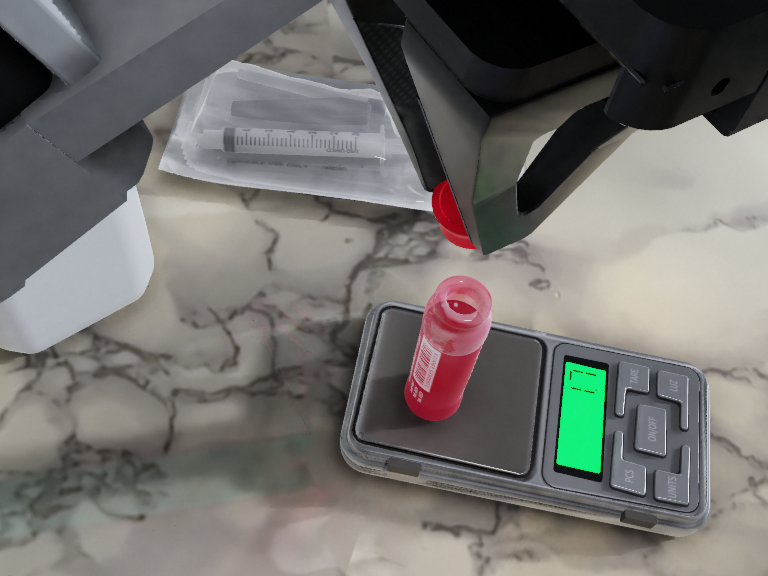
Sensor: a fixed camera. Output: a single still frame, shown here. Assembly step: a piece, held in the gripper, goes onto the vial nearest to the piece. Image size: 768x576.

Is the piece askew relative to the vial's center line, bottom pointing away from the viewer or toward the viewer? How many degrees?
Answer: Away, 10°
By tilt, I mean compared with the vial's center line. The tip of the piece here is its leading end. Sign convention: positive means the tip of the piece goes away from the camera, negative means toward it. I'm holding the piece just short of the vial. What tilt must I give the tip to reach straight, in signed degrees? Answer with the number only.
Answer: -10
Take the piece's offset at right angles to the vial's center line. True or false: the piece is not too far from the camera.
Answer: True
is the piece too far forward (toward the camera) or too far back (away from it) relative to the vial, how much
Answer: too far forward, 1.5 mm
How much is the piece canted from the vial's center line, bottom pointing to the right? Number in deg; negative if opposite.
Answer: 9
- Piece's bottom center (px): (473, 219)
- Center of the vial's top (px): (463, 298)
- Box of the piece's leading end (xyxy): [438, 189, 508, 249]
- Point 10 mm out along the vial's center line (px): (470, 277)
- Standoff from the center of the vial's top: 35.3 mm
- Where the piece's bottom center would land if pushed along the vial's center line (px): (449, 298)
